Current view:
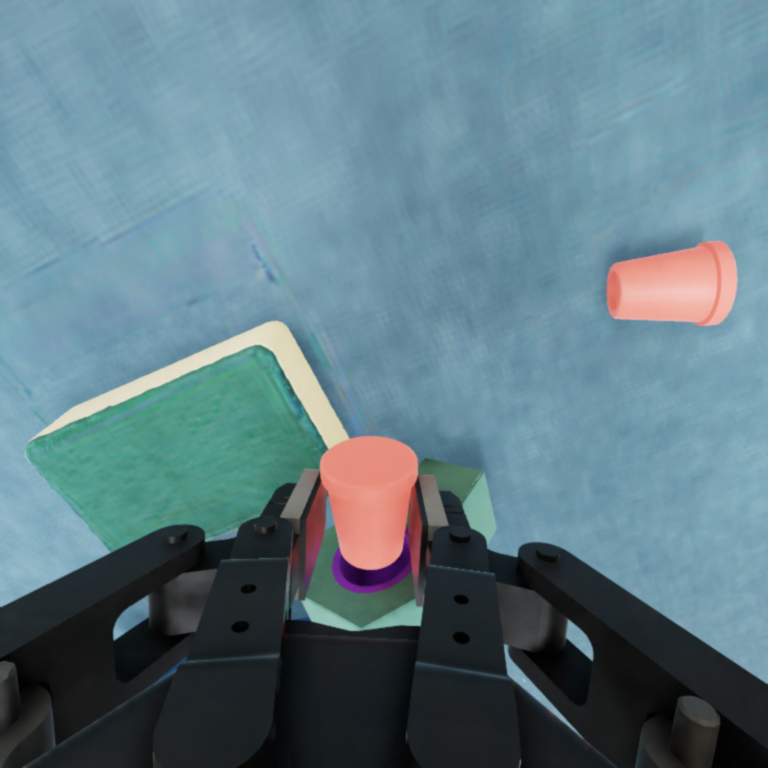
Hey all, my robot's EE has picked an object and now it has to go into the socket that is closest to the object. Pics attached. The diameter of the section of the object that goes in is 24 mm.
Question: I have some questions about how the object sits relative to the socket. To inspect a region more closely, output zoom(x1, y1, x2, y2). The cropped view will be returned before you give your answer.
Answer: zoom(240, 420, 530, 710)
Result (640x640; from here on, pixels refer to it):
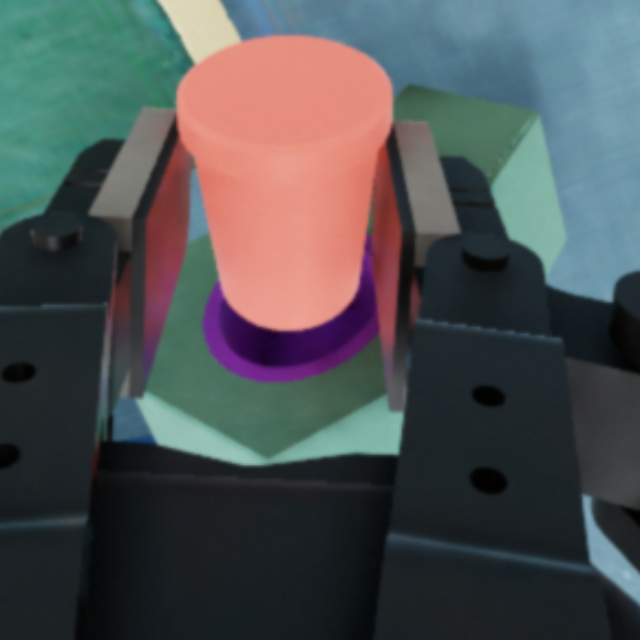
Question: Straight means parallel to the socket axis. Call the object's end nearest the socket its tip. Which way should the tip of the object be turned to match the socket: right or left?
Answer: Right
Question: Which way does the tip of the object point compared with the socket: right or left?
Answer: Left
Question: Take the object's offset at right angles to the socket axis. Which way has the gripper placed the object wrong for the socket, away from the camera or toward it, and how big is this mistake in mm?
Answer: Toward the camera, 11.8 mm.
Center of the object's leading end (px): (290, 282)
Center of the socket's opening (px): (299, 297)
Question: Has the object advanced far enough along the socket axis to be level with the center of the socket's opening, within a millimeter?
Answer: No
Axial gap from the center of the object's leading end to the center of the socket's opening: 14.2 mm
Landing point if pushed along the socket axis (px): (315, 349)
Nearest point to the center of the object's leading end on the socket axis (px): (275, 232)
